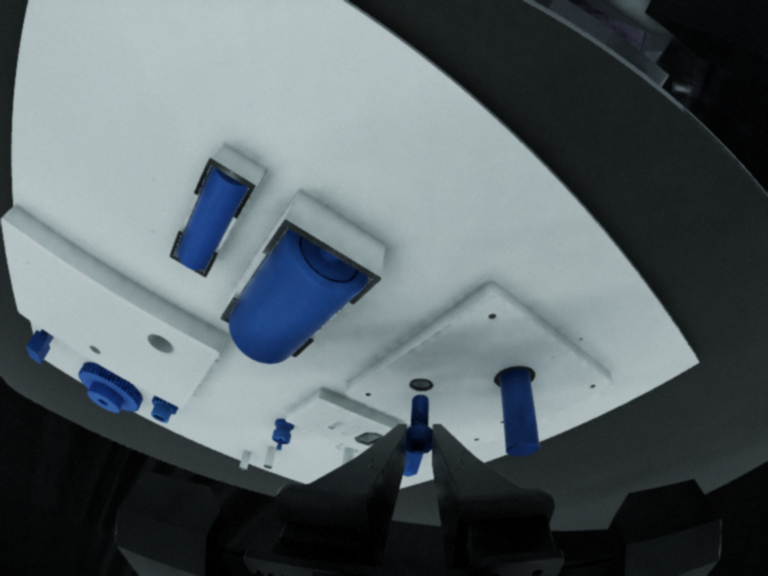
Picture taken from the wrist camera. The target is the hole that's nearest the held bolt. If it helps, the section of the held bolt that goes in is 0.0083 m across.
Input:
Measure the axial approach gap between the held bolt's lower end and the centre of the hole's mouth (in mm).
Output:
12.7 mm

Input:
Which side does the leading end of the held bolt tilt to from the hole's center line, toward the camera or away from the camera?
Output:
Away

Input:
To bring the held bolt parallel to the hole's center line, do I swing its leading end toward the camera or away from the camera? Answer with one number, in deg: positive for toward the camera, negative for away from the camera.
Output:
12

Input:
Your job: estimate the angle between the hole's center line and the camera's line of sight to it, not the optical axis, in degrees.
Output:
59°

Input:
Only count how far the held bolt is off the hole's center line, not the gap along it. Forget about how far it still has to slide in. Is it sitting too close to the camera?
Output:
Yes

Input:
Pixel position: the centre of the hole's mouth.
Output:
[421, 385]

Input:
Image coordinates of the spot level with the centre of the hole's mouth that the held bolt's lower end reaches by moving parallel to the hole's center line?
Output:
[421, 378]

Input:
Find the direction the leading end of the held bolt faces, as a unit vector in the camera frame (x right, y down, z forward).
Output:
[0.08, -0.53, 0.84]

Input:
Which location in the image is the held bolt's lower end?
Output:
[420, 400]

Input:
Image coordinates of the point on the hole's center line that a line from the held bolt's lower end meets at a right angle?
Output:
[420, 406]

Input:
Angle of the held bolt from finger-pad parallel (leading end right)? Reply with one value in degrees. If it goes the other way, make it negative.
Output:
0

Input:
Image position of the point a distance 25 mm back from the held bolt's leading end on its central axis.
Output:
[419, 440]

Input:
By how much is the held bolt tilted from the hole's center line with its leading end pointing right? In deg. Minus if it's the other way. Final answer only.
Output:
-1
